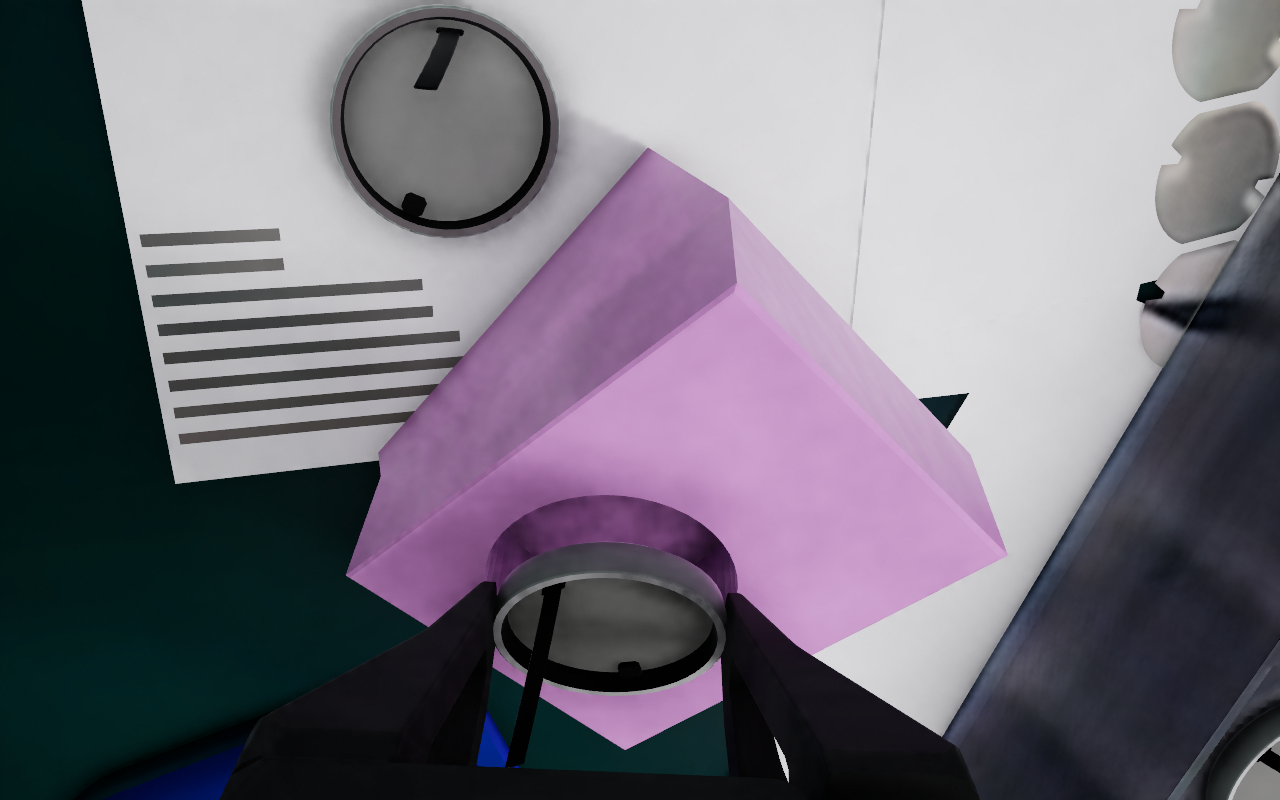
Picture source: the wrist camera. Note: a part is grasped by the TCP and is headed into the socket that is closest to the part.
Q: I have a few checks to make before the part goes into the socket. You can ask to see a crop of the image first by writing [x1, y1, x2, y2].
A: [410, 320, 890, 800]
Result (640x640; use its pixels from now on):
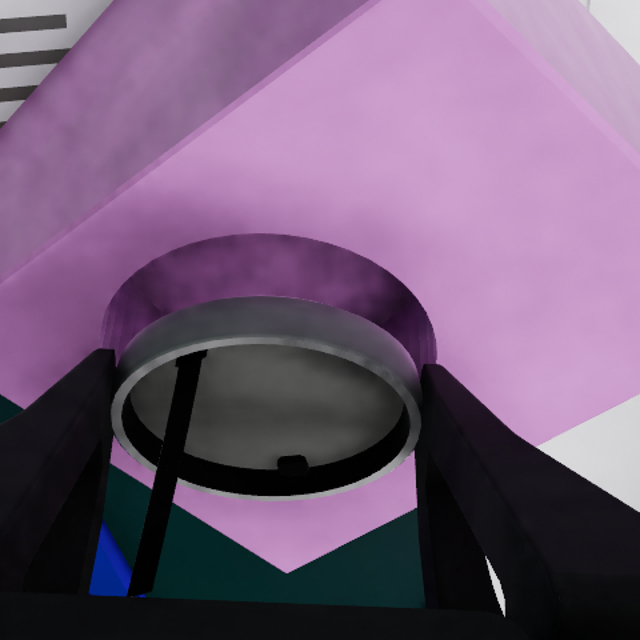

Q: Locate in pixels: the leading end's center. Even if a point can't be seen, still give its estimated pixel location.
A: (268, 375)

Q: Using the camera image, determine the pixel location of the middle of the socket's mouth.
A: (267, 356)

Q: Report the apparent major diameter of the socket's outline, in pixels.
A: 338

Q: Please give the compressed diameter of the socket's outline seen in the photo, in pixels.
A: 226

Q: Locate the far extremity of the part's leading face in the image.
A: (263, 449)

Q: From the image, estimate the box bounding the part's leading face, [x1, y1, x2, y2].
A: [123, 287, 414, 450]

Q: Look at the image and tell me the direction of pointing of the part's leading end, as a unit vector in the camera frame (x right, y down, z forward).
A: [0.02, -0.71, 0.70]

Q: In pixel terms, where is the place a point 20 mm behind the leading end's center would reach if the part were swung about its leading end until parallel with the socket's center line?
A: (261, 482)

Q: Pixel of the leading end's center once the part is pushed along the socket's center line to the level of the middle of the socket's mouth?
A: (269, 357)

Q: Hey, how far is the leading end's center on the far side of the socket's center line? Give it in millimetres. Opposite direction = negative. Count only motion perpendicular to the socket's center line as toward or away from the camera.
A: 0.3

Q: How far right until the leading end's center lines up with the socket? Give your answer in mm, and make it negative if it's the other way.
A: -0.3

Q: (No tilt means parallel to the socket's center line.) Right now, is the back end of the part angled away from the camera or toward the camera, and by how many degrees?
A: Away from the camera, 7 degrees

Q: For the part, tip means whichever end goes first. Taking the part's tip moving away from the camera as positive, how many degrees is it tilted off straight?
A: -7°
